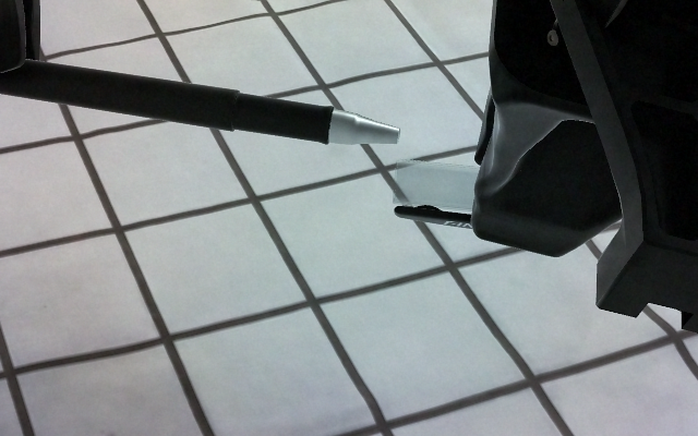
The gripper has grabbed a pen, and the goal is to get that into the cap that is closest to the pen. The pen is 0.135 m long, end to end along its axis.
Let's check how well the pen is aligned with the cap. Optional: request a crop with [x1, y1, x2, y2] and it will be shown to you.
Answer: [280, 40, 460, 220]
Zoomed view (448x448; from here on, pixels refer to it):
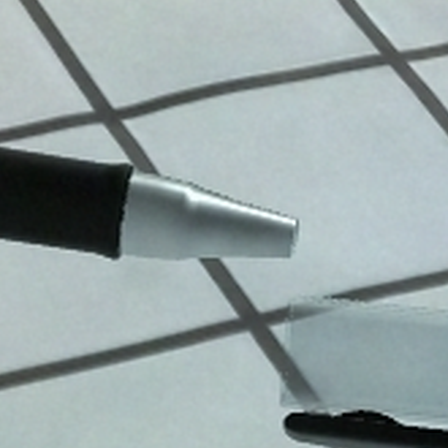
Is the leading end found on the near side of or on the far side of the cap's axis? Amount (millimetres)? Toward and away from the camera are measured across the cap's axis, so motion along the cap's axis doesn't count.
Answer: Unclear from this view: probably between 3.0 mm to the near side and 15.0 mm to the far side. I'd look again from closer, or from another side.
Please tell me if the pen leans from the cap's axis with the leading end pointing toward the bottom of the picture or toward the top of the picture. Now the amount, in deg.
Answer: down, 3°
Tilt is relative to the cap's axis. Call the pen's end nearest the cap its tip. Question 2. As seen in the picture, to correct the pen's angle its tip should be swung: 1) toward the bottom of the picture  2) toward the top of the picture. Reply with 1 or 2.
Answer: 2
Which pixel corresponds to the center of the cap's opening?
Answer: [286, 351]
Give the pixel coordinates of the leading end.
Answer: [297, 238]
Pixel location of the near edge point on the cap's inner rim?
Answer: [283, 351]
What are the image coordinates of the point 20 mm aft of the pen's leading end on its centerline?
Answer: [74, 204]
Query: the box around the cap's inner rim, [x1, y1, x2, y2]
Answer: [280, 299, 291, 403]
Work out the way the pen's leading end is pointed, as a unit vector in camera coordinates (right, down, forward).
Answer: [0.99, 0.16, -0.07]
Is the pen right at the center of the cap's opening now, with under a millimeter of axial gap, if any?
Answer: yes
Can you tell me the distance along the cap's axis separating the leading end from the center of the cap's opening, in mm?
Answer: 0.4 mm
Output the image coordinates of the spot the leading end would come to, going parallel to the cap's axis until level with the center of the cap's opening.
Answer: [302, 239]
